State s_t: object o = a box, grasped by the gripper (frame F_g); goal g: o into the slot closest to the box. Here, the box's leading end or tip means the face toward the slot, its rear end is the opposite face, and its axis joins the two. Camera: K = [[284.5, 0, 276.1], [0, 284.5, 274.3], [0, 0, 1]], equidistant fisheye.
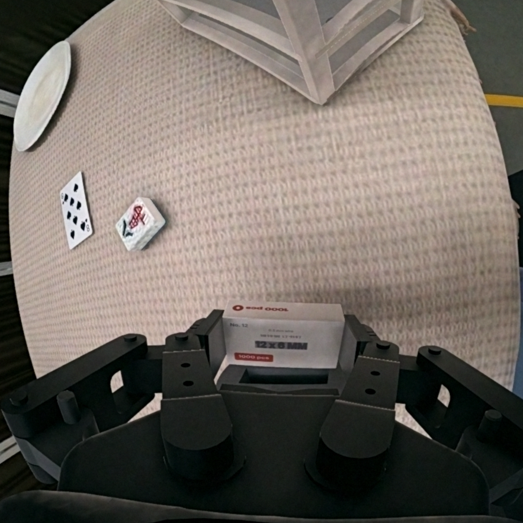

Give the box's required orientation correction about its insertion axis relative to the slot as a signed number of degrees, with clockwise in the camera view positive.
10°
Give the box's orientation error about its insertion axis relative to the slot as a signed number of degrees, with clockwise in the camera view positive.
-10°
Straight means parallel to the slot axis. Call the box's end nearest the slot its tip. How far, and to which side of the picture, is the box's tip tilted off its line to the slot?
10° to the left
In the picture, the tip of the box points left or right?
left
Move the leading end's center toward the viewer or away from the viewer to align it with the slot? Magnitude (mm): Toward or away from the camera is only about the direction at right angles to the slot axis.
Away, 19.4 mm
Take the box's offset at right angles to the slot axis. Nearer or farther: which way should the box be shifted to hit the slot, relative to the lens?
Farther
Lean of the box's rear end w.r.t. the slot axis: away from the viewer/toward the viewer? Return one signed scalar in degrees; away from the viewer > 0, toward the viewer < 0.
-10
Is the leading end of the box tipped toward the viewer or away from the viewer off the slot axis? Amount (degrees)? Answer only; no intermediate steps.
Away, 10°
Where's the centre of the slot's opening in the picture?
x=283, y=376
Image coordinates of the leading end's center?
x=282, y=357
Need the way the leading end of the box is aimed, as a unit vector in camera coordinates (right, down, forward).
[-0.02, 0.89, 0.46]
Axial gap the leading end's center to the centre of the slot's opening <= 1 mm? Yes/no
No
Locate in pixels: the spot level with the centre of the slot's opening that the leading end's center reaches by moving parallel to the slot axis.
x=290, y=395
